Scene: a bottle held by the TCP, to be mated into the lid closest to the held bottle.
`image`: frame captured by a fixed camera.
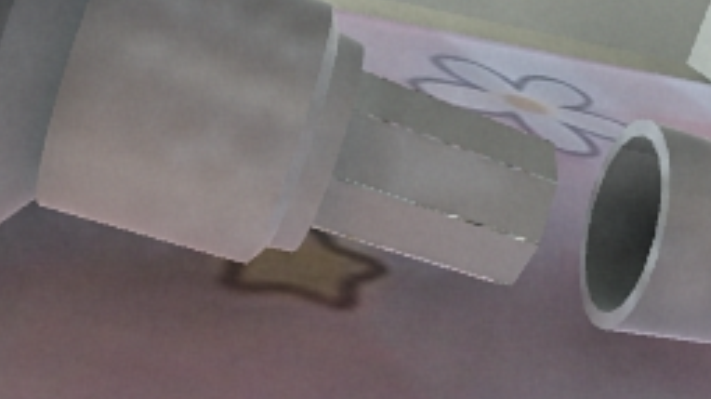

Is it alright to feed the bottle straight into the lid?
Not yet. Tilt the bottle's tail end 6° toward the bottom of the picture, pivoting on its leading end. Move the bottle 0.10 cm toward the top of the picture and 0.70 cm to the near side. Then push it straight in.
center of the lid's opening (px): (620, 223)
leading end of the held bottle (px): (523, 214)
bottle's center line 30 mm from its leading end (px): (165, 90)
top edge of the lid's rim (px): (640, 134)
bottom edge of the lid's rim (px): (601, 312)
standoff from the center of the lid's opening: 0.65 cm
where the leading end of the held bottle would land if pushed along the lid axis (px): (591, 229)
